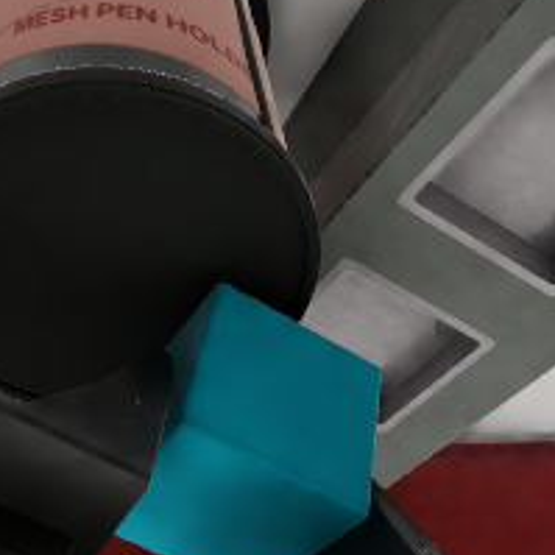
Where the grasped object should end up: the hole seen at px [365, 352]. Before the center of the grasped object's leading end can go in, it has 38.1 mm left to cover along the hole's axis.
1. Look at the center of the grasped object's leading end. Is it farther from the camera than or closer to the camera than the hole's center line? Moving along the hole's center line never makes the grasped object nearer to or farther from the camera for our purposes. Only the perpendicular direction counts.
closer
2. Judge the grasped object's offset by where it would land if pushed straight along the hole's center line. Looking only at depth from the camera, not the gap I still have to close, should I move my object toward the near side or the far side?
Toward the far side.
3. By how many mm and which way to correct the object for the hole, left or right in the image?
26.0 mm right
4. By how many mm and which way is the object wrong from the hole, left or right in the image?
26.0 mm left
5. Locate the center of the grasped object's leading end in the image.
(253, 376)
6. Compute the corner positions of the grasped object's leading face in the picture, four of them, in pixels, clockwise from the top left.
(224, 271), (384, 367), (277, 461), (134, 384)
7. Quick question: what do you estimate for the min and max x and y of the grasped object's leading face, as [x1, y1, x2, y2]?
[134, 271, 384, 461]
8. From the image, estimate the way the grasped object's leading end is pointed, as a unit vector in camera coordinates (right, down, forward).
[0.18, -0.73, 0.66]
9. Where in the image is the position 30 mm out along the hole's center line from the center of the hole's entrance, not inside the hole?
(353, 435)
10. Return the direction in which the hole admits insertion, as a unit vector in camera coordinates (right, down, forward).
[0.18, -0.73, 0.66]
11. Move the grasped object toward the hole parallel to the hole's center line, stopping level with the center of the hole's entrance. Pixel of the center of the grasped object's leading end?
(280, 271)
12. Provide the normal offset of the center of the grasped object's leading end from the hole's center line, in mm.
34.4 mm
